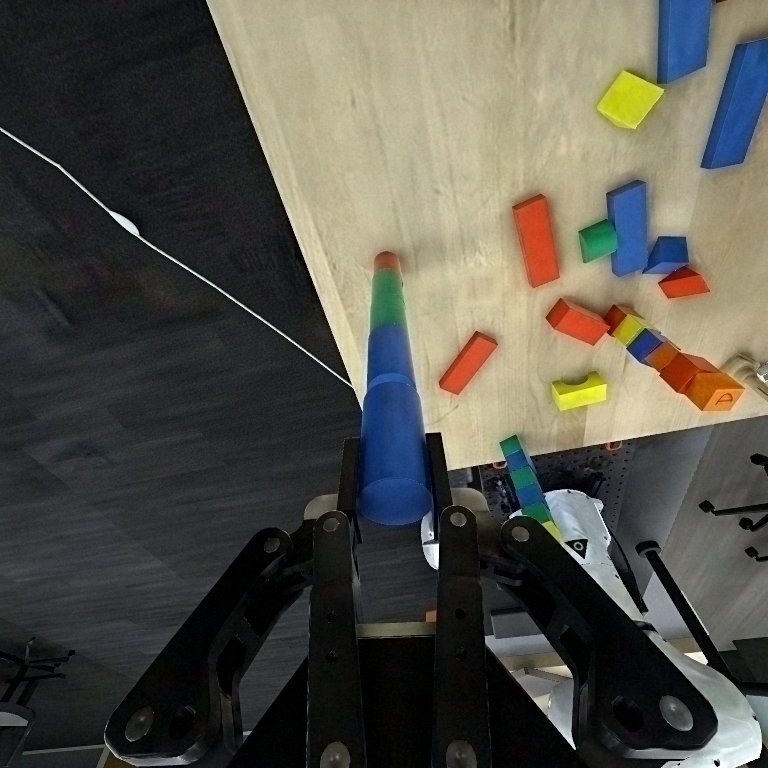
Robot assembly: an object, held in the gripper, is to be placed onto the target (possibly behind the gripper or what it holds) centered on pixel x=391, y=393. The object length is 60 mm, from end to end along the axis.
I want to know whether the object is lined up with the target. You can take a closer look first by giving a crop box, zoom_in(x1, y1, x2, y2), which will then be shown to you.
zoom_in(240, 250, 550, 560)
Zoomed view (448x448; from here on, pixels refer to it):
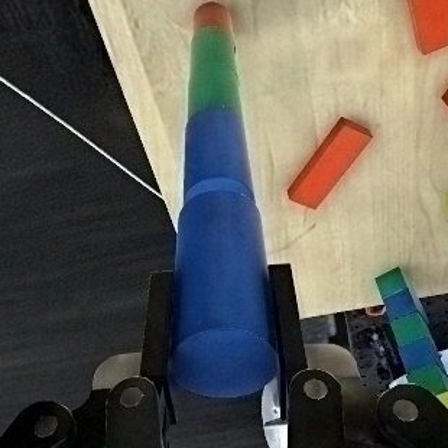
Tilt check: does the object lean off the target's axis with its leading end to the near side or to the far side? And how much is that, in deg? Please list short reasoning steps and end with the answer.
If it were straight, the object would be seen about 41° from end-on
It's seen about 40° from end-on
Its rear end leans 41 - 40 = 1° to the near side, so its leading end points to the far side
=> Far side, 1°
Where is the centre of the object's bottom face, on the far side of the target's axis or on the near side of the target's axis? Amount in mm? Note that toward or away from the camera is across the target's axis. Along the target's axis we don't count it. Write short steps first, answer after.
Leading end at (219, 222), target at (219, 207)
Gap along the axis ≈ 24.7 mm
Pushed straight on, it lands at (217, 180)
Its miss has a component of 26.4 px to the near side
Scale that way ≈ 2.0 px/mm
Offset = 26.4 / 2.0 = 13.2 mm
=> Near side, 13.2 mm
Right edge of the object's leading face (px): (261, 220)
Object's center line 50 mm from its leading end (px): (223, 336)
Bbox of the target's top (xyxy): [182, 177, 255, 234]
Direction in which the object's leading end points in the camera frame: [-0.01, -0.59, 0.80]
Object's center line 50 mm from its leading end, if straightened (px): (226, 339)
